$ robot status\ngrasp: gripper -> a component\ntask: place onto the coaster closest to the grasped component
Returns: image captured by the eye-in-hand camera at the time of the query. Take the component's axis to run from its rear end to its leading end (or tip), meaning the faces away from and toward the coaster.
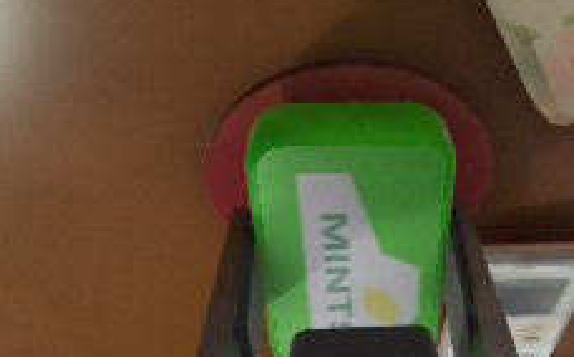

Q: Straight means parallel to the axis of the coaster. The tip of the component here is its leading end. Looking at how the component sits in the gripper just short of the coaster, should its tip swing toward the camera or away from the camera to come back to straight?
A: Its tip should swing 14° toward the camera.
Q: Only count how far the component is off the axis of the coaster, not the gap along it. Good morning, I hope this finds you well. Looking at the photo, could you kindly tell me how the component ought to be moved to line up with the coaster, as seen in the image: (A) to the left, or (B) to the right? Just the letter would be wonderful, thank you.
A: B
